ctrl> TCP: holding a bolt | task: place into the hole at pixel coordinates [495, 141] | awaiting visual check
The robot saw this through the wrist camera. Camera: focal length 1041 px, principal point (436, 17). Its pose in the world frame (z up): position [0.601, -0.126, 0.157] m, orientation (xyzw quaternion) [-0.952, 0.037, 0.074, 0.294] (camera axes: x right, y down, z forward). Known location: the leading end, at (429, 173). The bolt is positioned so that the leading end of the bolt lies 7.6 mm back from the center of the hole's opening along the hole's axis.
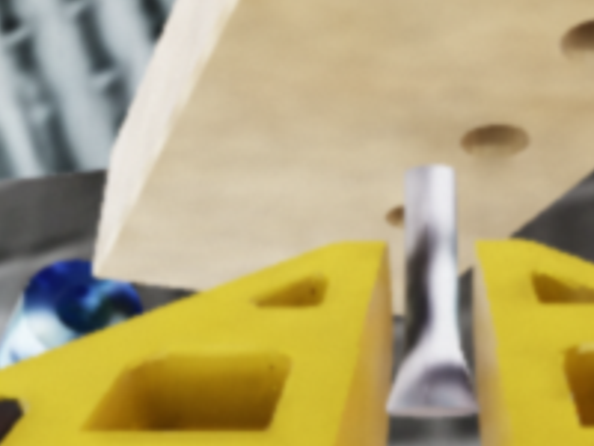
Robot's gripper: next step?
Tilt the bolt's rear end 7.9 degrees closer to the camera, pivoting on its leading end. Shift the bolt 6.9 mm right and 8.6 mm farther from the camera. Then guide it straight in.
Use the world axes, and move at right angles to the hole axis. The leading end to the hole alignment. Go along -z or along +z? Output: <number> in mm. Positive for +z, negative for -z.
-9.3
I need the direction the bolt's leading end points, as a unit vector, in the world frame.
[0.04, 0.99, 0.13]
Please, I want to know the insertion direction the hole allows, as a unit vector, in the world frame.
[0.00, 1.00, 0.00]
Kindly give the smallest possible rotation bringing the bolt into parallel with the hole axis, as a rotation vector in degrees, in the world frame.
[-8, 0, 2]
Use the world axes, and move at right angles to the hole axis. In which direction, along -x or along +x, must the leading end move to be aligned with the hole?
+x
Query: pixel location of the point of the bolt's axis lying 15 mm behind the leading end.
(431, 330)
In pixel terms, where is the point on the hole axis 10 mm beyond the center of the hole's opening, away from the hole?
(500, 228)
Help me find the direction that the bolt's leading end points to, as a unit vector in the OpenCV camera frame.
[-0.01, -0.89, 0.45]
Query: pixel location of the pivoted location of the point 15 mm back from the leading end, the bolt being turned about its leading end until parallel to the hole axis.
(433, 325)
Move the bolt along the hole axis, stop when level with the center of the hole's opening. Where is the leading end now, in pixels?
(428, 105)
